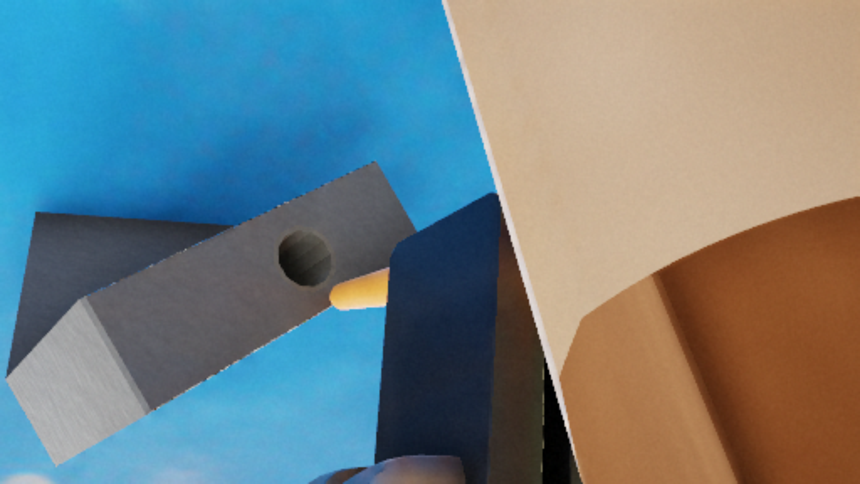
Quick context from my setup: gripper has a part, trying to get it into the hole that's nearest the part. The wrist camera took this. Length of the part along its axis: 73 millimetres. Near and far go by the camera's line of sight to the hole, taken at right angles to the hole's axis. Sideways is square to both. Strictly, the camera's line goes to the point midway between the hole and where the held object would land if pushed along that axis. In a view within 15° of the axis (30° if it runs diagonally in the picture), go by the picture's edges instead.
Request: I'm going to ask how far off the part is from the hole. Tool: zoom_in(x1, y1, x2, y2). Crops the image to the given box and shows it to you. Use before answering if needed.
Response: zoom_in(250, 150, 490, 390)
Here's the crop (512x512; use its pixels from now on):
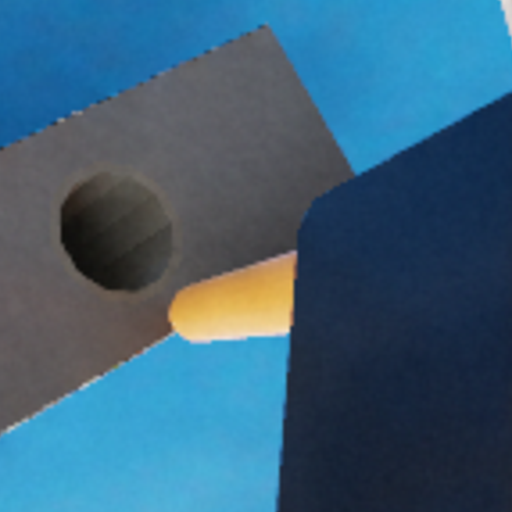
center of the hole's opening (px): (117, 231)
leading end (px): (190, 314)
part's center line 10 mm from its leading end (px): (263, 299)
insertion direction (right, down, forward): [-0.55, 0.32, 0.77]
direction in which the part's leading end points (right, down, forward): [-0.56, 0.15, 0.81]
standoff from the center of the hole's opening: 0.9 mm
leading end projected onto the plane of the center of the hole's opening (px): (184, 318)

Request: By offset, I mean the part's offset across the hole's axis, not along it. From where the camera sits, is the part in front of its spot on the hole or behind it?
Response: behind

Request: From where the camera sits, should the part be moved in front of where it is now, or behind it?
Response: in front

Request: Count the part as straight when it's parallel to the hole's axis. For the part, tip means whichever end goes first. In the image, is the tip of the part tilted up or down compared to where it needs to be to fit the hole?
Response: up

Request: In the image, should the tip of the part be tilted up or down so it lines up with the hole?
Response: down

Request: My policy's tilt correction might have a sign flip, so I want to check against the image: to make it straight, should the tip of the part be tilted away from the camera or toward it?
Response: The tip should be tilted toward the camera.

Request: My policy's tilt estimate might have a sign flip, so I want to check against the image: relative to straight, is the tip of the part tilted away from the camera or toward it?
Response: The tip is tilted away from the camera.
